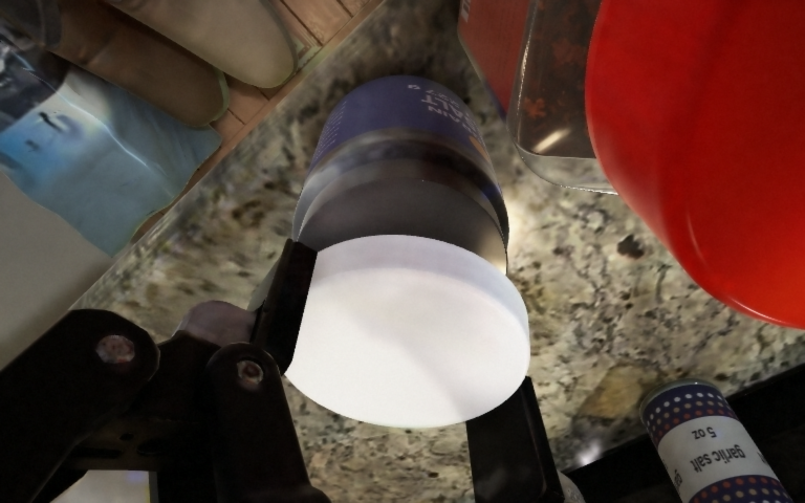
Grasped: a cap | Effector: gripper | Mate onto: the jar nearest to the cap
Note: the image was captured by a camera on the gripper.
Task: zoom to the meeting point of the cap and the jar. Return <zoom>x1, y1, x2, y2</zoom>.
<zoom>160, 20, 620, 480</zoom>
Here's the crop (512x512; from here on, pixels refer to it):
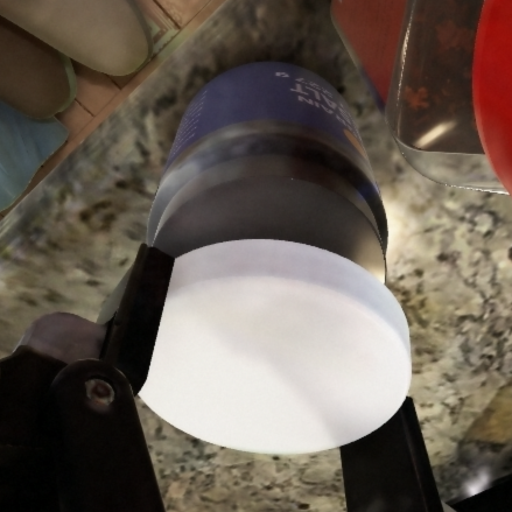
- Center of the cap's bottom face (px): [269, 342]
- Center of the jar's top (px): [267, 284]
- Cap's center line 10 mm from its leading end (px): [264, 376]
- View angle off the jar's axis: 37.4 deg
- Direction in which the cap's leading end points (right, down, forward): [0.10, -0.66, 0.74]
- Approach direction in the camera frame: [-0.02, -0.57, 0.82]
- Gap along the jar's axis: 8.7 mm
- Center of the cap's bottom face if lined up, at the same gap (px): [267, 307]
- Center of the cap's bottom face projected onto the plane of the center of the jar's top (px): [268, 318]
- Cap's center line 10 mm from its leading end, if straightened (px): [269, 373]
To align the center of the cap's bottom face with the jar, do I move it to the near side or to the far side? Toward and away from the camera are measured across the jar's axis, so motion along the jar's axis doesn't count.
Near side
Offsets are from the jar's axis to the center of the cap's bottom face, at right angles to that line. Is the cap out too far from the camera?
Yes
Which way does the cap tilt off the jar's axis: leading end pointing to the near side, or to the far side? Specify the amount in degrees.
7.0 deg to the near side
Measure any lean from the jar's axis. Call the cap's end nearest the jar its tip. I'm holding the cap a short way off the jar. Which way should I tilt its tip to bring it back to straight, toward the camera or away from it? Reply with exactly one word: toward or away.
away
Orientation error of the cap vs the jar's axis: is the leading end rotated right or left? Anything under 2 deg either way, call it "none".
Right
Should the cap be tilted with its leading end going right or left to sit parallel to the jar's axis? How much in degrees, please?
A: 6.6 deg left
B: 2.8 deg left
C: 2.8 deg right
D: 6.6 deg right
A
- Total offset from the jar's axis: 10.9 mm
